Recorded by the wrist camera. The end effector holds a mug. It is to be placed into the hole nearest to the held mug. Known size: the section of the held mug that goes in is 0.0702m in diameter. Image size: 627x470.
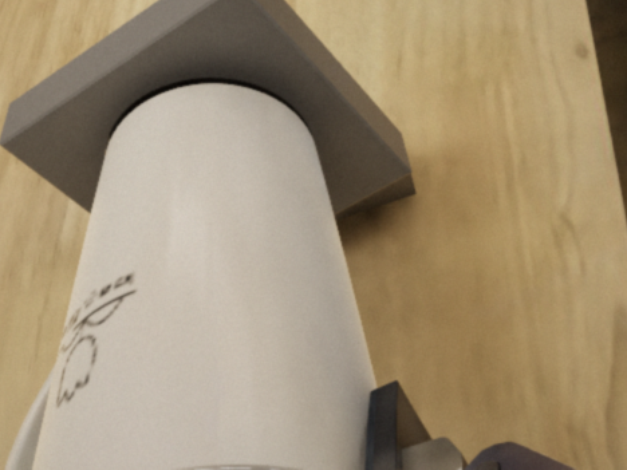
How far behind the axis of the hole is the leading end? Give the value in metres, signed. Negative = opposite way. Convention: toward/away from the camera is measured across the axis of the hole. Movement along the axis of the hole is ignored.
-0.008
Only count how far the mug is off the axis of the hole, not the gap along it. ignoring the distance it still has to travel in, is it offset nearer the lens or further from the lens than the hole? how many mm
nearer the lens, 8 mm
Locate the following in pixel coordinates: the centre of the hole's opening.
[211, 161]
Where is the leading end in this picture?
[212, 160]
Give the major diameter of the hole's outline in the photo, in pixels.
210
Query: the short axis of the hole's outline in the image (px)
154
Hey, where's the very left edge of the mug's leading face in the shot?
[109, 162]
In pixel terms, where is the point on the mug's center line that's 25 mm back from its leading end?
[213, 216]
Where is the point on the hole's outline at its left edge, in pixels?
[105, 162]
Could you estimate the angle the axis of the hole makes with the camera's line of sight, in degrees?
43
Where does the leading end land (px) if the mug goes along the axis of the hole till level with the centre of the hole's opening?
[212, 143]
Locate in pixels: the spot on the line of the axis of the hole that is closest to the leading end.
[211, 178]
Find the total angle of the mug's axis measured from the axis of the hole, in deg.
0
